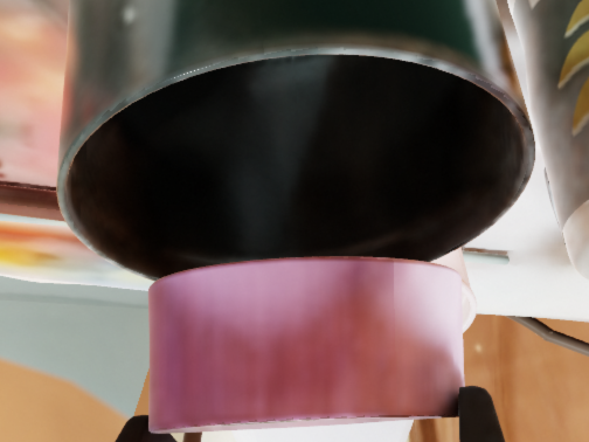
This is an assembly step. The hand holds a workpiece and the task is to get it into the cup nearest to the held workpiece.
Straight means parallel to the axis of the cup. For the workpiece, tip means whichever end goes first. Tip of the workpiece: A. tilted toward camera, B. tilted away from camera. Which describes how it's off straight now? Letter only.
A
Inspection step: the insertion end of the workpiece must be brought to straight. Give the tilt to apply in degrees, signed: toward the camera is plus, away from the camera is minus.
-13.8°
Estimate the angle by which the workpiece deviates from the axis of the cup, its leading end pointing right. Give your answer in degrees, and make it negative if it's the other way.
+3.1
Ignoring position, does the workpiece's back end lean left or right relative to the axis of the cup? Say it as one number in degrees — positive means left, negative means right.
+3.1
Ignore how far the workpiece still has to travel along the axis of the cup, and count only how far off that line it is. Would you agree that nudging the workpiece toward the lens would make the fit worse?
No
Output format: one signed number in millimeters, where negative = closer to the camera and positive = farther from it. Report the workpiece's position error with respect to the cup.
2.5
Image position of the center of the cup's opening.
[297, 201]
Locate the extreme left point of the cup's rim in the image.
[74, 224]
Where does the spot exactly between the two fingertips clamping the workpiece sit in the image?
[307, 418]
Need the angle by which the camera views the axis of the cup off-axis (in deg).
60.9 degrees
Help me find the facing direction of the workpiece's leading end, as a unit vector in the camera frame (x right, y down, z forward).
[-0.04, -0.99, 0.14]
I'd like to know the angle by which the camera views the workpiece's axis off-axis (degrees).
80.2 degrees
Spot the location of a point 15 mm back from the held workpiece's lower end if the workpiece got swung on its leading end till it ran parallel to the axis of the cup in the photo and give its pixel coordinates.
[313, 391]
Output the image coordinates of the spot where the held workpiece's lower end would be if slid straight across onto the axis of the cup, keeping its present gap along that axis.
[305, 278]
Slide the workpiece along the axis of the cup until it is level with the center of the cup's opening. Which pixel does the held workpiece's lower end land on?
[295, 210]
